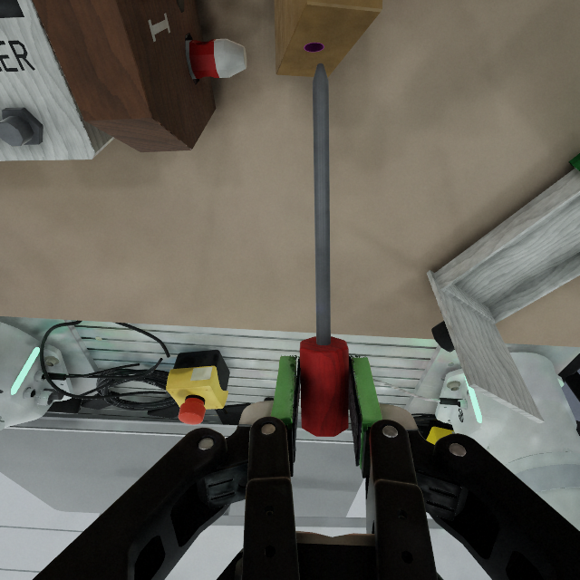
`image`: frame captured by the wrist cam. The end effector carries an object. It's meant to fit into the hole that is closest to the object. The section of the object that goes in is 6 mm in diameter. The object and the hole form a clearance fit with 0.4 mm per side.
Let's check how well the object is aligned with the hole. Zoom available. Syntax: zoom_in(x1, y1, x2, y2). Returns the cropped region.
zoom_in(240, 30, 380, 170)
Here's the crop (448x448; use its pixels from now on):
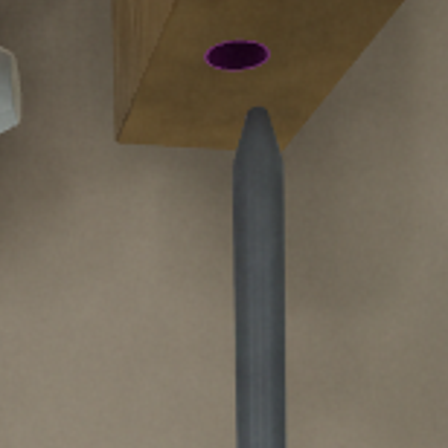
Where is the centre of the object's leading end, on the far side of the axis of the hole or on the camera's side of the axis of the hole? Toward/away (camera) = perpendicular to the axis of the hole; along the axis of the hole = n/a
camera's side
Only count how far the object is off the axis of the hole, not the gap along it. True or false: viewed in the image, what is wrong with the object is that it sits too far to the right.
True
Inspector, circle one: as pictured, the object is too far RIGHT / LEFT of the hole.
Right
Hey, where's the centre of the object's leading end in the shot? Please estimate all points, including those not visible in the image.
[257, 109]
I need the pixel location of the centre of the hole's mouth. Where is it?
[237, 55]
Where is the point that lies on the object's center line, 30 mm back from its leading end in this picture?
[260, 386]
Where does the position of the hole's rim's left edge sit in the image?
[207, 57]
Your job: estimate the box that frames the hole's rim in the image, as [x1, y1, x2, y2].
[207, 41, 266, 69]
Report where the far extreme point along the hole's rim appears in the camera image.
[237, 69]
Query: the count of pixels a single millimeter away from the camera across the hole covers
4.1
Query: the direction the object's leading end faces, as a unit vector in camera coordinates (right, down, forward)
[-0.03, -0.98, -0.18]
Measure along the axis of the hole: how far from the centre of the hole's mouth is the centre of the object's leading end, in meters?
0.0063 m
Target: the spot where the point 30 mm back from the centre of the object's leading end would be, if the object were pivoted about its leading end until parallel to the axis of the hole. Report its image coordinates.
[257, 386]
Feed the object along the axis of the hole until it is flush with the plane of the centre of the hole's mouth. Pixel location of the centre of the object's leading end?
[257, 47]
